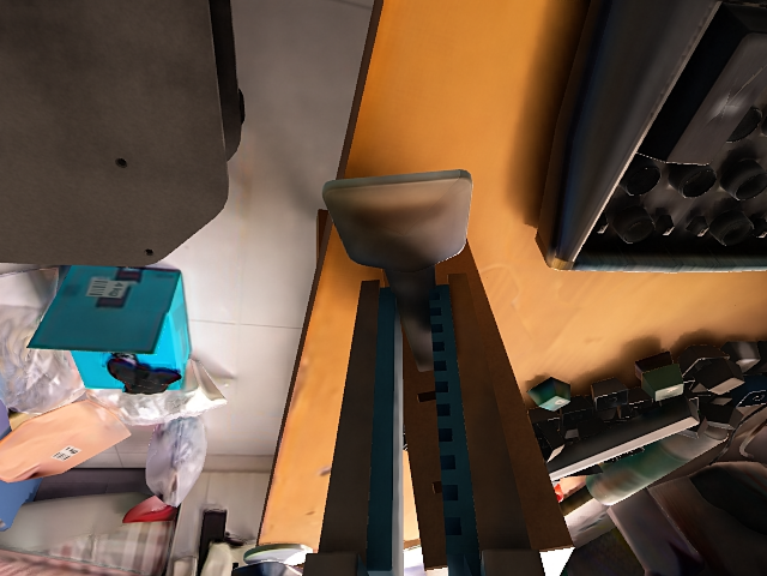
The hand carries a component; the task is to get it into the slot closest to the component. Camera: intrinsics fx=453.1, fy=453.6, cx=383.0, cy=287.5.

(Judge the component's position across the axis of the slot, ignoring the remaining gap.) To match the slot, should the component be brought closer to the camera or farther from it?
Farther
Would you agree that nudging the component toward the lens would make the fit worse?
Yes
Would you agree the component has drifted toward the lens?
Yes
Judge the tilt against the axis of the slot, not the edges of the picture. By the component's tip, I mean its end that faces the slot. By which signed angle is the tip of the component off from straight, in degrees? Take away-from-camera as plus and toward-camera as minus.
+4.4°
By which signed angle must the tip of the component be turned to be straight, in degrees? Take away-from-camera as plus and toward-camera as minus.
-4.4°
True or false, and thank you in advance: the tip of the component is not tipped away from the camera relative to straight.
False
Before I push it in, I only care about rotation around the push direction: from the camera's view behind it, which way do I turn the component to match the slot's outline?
Counterclockwise
